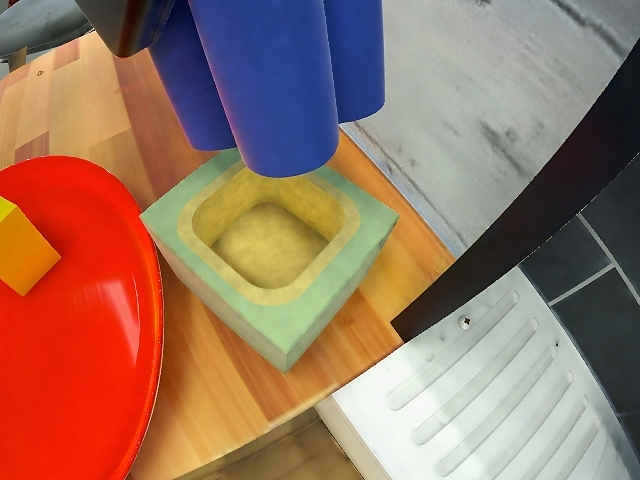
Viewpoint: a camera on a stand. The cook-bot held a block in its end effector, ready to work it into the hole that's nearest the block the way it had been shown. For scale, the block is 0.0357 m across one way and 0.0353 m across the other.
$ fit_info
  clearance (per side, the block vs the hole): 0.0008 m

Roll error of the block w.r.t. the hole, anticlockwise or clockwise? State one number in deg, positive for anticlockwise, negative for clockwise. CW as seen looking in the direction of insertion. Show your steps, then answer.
Across its bottom, its midline runs from (225, 161) to (330, 78)
Matched to the hole, that would run from (222, 160) to (333, 79)
So it's rolled about 3° anticlockwise
So: 3

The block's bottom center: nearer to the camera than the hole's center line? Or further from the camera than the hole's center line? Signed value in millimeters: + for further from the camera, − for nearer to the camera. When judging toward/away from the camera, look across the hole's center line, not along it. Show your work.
Bottom at (284, 113), hole at (268, 216)
Gap along the axis ≈ 35.0 mm
Pushed straight in, it lands at (281, 207)
Its miss has a component of 8.9 px further from the camera
Scale that way ≈ 2.83 px/mm
Offset = 8.9 / 2.83 = 3.1 mm
So: 3.1

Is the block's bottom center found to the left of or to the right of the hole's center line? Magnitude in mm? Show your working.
Bottom at (284, 113), hole at (268, 216)
Gap along the axis ≈ 35.0 mm
Pushed straight in, it lands at (281, 207)
Its miss has a component of 13.4 px to the right
Scale that way ≈ 3.43 px/mm
Offset = 13.4 / 3.43 = 3.9 mm
So: 3.9 mm right

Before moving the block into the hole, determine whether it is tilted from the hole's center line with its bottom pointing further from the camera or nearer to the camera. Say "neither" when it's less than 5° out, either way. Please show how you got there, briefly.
If it were straight, the block would be seen about 52° from end-on
It's seen about 60° from end-on
Its tail end leans 60 - 52 = 8° further from the camera, so its bottom points nearer to the camera
So: Nearer

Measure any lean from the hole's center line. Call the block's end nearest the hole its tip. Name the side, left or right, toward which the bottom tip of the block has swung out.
right

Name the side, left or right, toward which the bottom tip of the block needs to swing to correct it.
left
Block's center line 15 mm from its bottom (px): (269, 48)
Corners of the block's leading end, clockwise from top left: (174, 142), (276, 70), (397, 93), (299, 192)
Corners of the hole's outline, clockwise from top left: (179, 221), (265, 151), (356, 213), (273, 303)
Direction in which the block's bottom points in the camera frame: [0.13, 0.59, 0.79]
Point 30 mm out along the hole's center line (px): (266, 139)
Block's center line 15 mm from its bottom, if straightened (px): (287, 51)
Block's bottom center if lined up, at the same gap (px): (265, 122)
